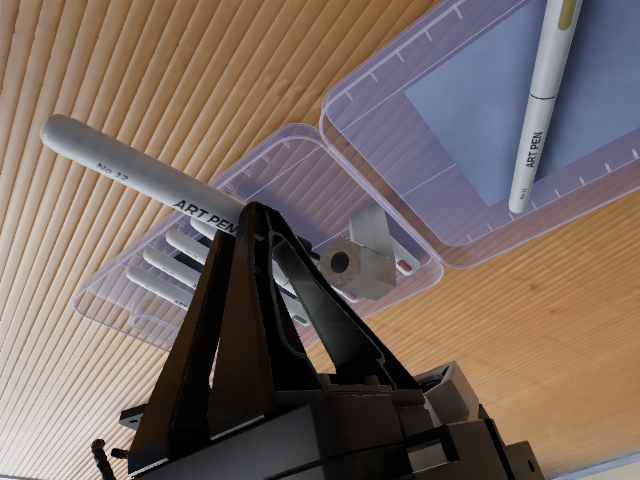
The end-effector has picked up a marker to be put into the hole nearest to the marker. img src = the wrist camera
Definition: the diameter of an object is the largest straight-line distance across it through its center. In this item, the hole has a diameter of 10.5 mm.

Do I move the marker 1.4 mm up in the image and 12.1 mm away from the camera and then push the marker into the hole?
No. Tilt the marker's rear end 4° down in the image and 9° toward the camera, pivoting on its leading end. Then make that move, and push it straight in.
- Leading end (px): (319, 258)
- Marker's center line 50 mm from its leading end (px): (216, 209)
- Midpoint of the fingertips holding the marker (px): (247, 219)
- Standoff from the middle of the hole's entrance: 30.7 mm
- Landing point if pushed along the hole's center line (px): (359, 272)
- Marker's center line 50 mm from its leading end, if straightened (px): (225, 224)
